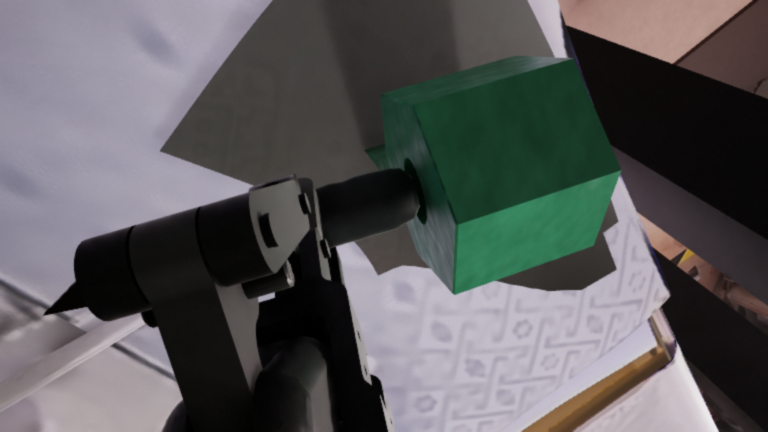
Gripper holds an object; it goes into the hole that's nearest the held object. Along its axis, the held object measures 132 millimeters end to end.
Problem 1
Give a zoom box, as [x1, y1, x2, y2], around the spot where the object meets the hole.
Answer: [290, 80, 470, 260]
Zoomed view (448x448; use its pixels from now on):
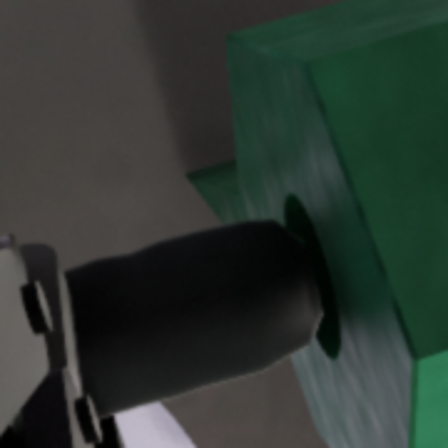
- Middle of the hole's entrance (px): (311, 278)
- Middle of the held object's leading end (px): (313, 279)
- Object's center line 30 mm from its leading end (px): (103, 338)
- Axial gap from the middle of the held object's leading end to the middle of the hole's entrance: 1 mm
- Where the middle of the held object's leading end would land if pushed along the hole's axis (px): (322, 276)
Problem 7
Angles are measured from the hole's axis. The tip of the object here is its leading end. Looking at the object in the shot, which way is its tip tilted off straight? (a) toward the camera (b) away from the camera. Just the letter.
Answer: a
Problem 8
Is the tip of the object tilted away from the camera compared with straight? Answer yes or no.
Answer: no
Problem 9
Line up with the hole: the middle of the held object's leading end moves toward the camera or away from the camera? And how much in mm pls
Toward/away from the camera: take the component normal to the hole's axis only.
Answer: Away, 6 mm
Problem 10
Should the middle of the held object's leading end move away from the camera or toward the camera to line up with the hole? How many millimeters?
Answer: Away, 6 mm
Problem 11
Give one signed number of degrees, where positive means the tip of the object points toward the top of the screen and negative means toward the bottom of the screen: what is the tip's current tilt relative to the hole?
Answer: -2
